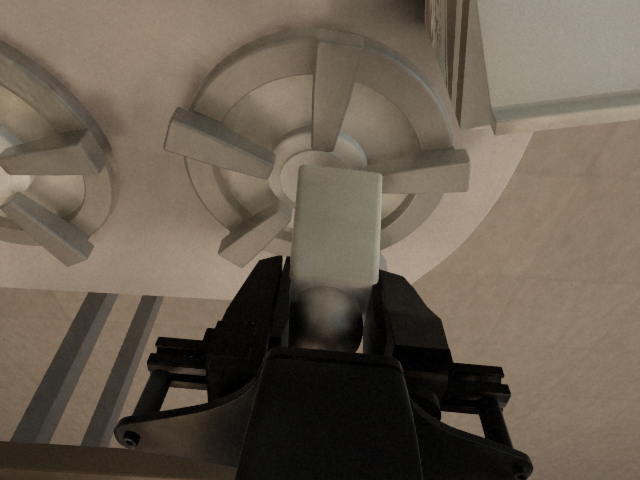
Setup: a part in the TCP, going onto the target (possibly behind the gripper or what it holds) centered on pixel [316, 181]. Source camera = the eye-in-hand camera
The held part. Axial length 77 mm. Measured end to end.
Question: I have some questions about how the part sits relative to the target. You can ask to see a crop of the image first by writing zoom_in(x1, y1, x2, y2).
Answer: zoom_in(170, 50, 510, 390)
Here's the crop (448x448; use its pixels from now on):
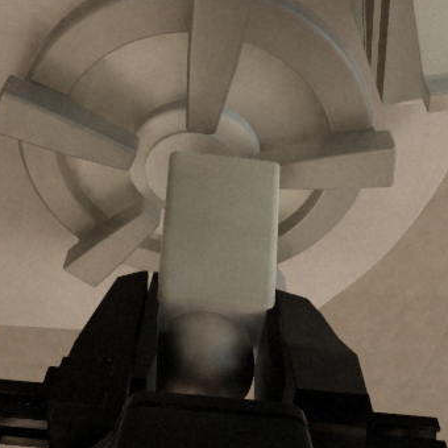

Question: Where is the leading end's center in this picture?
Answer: [219, 197]

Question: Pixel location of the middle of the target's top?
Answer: [192, 173]

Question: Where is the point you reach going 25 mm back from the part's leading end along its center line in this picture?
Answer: [215, 251]

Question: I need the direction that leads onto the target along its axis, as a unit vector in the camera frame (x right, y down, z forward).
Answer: [0.05, -0.72, 0.69]

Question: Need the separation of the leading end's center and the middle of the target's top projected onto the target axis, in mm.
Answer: 21.1

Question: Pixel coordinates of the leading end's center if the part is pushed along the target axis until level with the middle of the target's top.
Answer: [220, 159]

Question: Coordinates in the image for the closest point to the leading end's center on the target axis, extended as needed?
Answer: [189, 212]

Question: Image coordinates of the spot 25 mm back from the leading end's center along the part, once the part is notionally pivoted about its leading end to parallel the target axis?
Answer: [217, 251]

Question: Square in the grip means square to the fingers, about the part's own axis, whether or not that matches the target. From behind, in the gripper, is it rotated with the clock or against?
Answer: with

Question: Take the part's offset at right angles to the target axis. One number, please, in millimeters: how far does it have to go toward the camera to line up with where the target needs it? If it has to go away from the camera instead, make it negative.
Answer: -7.4 mm

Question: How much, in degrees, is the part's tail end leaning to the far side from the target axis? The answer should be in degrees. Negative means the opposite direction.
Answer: 0

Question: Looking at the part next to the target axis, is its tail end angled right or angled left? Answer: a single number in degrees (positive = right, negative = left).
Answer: -1

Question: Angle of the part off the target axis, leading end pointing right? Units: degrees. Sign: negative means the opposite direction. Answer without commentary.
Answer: 1
